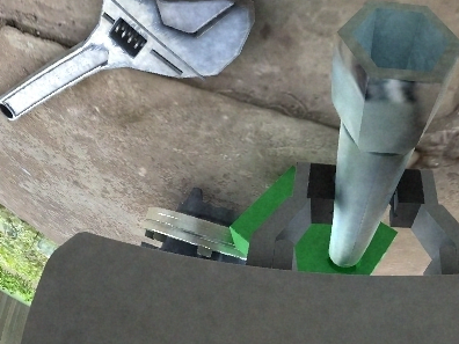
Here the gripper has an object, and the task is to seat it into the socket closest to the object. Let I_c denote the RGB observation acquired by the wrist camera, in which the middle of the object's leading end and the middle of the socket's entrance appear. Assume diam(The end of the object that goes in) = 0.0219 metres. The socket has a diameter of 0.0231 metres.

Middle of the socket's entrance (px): [344, 257]
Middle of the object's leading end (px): [345, 251]
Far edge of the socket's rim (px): [348, 242]
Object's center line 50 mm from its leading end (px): [351, 230]
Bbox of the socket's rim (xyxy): [326, 241, 361, 273]
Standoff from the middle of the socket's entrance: 6 mm
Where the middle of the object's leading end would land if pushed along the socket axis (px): [344, 254]
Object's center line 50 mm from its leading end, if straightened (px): [357, 215]
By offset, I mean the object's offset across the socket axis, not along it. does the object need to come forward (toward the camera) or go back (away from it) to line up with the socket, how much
forward, 2 mm
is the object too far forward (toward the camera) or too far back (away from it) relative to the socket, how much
too far back, 2 mm
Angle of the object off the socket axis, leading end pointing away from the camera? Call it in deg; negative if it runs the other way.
11
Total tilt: 11°
